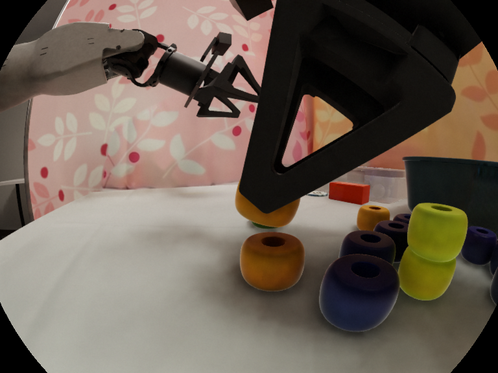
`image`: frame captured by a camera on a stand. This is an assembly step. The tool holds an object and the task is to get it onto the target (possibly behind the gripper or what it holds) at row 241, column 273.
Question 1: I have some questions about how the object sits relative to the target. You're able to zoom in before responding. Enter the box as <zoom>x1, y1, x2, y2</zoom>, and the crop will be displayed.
<zoom>210, 170, 330, 290</zoom>
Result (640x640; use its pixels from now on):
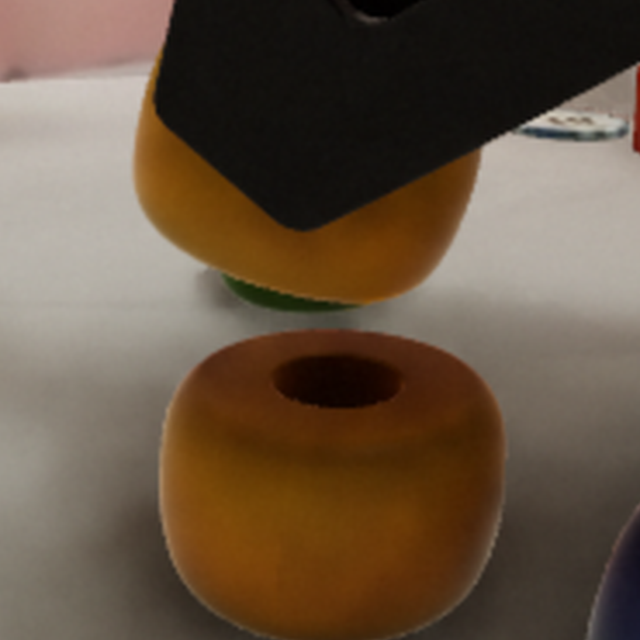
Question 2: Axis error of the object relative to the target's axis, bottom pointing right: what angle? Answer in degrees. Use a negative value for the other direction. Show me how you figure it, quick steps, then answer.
Bottom at (278, 244)
10 mm back along its center line: (310, 135)
If it were straight, that would be at (280, 130)
The difference has a component of 30.3 px right
At about 11.88 px/mm, that's 30.3 / 11.88 = 2.6 mm
Its upper end leans asin(2.6 / 10) = 15° that way, so its bottom points left
So: -15
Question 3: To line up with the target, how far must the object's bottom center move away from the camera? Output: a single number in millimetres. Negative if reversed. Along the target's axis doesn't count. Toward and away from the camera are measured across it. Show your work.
Bottom at (278, 244), target at (337, 378)
Gap along the axis ≈ 8.6 mm
Pushed straight on, it lands at (276, 337)
Its miss has a component of 39.5 px away from the camera
Scale that way ≈ 4.52 px/mm
Offset = 39.5 / 4.52 = 8.7 mm
So: -8.7
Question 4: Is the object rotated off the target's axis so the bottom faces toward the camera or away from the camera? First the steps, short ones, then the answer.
If it were straight, the object would be seen about 74° from end-on
It's seen about 72° from end-on
Its upper end leans 74 - 72 = 2° toward the camera, so its bottom points away from the camera
So: away
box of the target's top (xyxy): [179, 323, 493, 450]
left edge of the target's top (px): (180, 372)
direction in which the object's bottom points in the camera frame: [-0.25, 0.95, 0.18]
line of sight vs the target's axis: 66°
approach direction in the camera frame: [0.00, 0.99, 0.13]
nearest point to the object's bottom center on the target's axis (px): (342, 277)
